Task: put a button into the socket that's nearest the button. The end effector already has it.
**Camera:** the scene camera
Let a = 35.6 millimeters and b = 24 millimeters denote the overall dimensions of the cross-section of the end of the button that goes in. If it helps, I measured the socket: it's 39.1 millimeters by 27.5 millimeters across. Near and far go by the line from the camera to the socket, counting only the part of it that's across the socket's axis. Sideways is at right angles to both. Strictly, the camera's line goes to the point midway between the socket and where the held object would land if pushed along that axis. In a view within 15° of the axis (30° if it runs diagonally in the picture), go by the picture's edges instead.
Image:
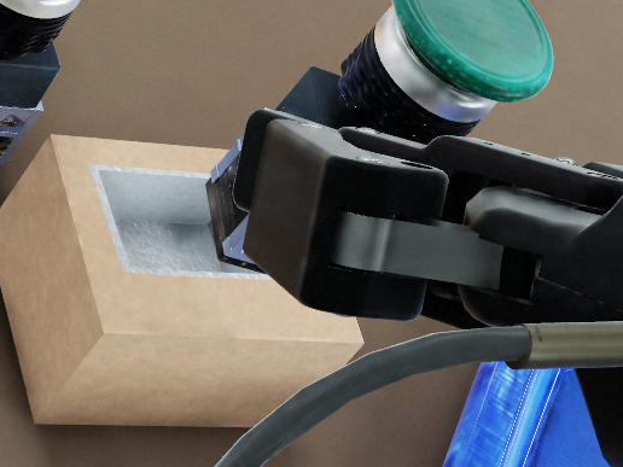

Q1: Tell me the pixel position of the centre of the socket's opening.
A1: [185, 223]
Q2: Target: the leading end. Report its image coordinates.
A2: [276, 242]
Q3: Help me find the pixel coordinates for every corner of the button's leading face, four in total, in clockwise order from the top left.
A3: [203, 183], [337, 225], [349, 301], [213, 261]
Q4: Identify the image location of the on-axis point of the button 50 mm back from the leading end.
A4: [402, 101]
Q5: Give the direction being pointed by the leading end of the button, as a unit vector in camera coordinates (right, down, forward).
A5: [-0.55, 0.60, 0.58]
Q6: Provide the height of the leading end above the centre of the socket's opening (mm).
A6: 32 mm
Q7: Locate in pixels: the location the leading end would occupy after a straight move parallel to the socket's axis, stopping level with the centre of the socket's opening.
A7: [212, 321]
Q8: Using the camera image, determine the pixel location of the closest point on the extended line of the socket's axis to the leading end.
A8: [247, 142]
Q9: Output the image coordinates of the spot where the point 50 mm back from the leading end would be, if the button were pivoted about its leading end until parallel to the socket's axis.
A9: [388, 105]
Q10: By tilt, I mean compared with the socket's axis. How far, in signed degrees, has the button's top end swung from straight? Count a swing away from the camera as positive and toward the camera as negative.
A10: +5°
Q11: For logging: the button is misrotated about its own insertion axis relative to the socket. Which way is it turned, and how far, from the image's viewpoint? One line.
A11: clockwise 11 degrees
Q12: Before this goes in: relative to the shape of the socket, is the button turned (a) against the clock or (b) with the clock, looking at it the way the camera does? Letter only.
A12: b
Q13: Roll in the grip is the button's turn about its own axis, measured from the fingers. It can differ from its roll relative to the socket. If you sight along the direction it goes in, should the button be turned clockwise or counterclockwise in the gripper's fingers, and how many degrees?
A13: Counterclockwise, 12 degrees
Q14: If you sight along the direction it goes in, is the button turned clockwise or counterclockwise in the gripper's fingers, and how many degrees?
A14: Clockwise, 12 degrees
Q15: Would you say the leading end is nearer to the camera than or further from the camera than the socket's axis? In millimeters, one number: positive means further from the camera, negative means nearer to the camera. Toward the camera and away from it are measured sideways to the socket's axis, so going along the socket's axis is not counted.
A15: -20
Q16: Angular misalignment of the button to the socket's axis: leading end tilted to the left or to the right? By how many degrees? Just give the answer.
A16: Left, 2 degrees
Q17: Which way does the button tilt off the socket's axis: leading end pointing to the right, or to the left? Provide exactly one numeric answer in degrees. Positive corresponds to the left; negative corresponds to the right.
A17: 2
